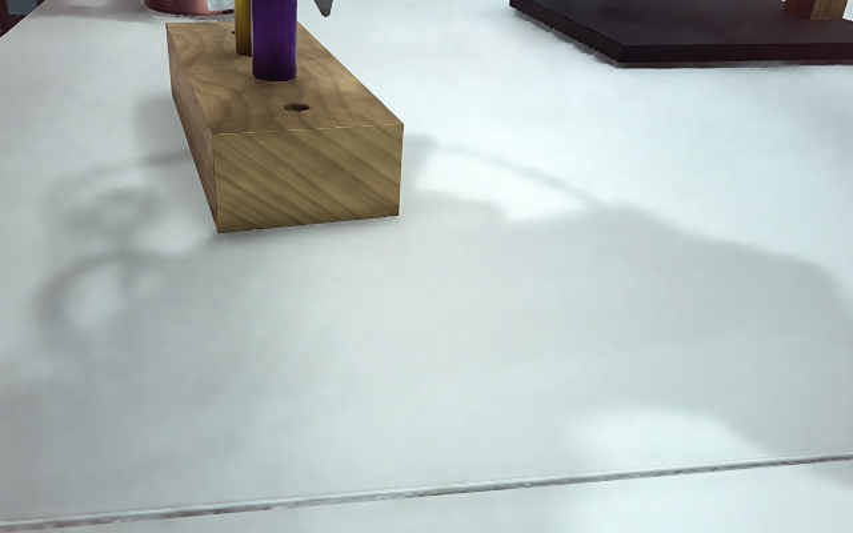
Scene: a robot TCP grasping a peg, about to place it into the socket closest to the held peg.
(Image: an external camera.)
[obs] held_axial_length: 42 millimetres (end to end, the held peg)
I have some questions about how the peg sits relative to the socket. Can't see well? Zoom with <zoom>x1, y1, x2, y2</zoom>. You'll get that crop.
<zoom>230, 0, 430, 200</zoom>
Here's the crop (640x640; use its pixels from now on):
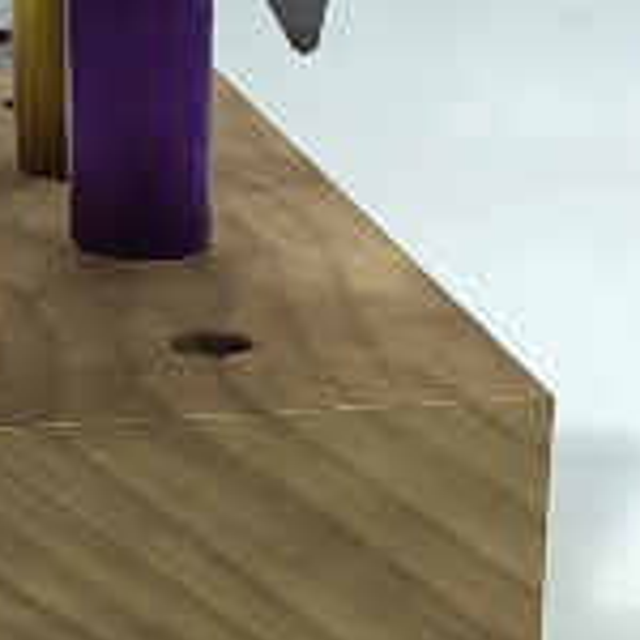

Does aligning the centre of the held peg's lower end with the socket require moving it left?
yes

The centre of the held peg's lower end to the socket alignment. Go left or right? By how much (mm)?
left, 7.0 mm

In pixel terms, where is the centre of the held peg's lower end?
(306, 52)

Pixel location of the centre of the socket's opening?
(210, 341)

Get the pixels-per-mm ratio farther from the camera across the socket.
4.1

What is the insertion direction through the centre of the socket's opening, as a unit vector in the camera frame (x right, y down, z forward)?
[-0.07, 0.88, 0.48]

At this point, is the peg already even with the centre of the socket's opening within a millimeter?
no

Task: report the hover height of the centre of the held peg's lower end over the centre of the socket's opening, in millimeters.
21.6 mm

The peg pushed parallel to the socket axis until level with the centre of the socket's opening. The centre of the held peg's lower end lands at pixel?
(304, 347)
